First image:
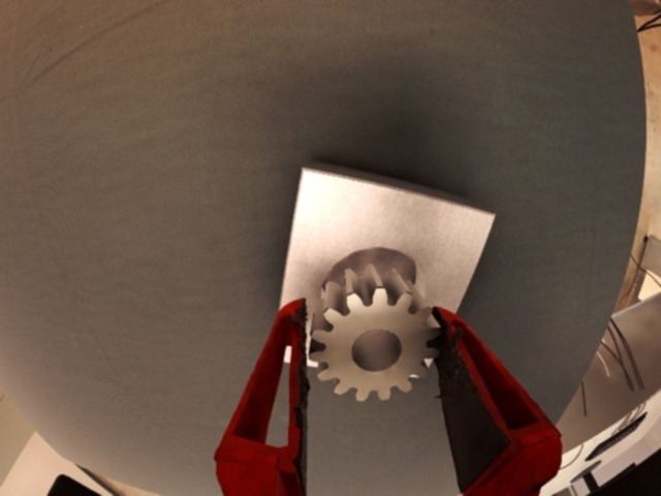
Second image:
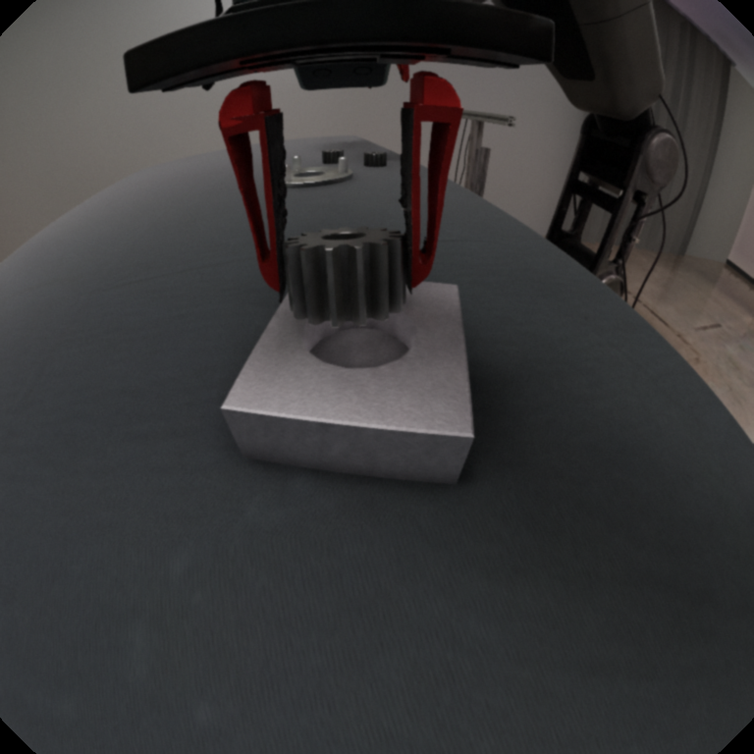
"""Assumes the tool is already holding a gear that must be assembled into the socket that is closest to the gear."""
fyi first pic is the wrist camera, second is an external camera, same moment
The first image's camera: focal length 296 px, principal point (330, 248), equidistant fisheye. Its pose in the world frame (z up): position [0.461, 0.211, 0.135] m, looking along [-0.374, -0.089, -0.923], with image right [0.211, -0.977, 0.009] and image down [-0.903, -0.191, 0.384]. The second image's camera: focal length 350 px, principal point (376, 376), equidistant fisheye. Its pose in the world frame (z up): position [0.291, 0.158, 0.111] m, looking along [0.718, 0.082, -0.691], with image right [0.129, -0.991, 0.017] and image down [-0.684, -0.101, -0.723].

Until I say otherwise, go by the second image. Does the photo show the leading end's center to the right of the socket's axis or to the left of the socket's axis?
Left
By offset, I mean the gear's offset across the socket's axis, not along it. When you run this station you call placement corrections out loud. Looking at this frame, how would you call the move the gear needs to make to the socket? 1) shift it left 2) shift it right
2
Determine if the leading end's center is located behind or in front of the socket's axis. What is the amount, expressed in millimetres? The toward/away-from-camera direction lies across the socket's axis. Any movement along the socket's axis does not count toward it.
1.3 mm in front
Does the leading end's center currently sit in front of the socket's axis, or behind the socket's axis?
In front
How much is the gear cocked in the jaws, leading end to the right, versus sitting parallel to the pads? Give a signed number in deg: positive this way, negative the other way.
0
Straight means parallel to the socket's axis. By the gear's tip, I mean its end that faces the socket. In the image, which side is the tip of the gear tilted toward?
Right
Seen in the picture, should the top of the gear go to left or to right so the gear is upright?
right
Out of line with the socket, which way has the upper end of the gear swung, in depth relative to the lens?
Away from the lens
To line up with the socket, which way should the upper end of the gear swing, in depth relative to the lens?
Toward the lens
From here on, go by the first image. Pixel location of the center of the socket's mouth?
(374, 296)
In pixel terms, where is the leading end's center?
(368, 316)
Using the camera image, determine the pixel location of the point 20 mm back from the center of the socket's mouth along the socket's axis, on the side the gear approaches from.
(381, 325)
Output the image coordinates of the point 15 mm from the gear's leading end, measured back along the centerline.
(372, 335)
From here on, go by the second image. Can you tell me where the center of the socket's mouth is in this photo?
(359, 329)
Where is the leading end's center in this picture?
(348, 304)
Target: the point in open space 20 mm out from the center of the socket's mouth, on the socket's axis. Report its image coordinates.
(358, 285)
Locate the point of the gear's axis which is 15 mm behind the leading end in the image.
(345, 265)
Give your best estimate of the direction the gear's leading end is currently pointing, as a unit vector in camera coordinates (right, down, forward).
[0.03, 0.84, 0.54]
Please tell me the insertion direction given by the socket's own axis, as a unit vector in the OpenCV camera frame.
[-0.02, 0.72, 0.69]
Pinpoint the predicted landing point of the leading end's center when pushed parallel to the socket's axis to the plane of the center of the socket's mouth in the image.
(349, 332)
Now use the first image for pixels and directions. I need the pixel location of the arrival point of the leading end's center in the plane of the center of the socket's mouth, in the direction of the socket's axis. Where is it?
(364, 299)
